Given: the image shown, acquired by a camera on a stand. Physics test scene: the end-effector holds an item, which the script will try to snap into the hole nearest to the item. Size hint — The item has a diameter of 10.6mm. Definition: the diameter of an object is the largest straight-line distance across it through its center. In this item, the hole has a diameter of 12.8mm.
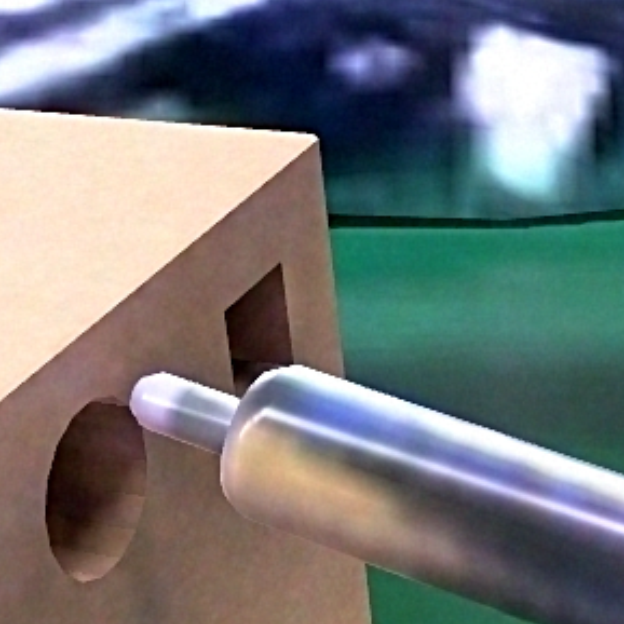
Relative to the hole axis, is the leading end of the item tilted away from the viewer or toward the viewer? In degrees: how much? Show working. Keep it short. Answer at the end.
If it were straight, the item would be seen about 59° from end-on
It's seen about 64° from end-on
Its back end leans 64 - 59 = 5° away from the viewer, so its leading end points toward the viewer
Final answer: toward, 5 deg
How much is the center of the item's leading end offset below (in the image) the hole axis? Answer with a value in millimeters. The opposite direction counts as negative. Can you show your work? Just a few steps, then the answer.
Leading end at [140, 395], hole at [97, 489]
Gap along the axis ≈ 2.2 mm
Pushed straight in, it lands at [113, 391]
Its miss has a component of 99.1 px toward the top of the picture
Scale that way ≈ 14.59 px/mm
Offset = 99.1 / 14.59 = 6.8 mm
Final answer: -6.8
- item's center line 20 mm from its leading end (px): [402, 487]
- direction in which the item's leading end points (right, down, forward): [-0.86, -0.34, 0.38]
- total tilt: 11 deg
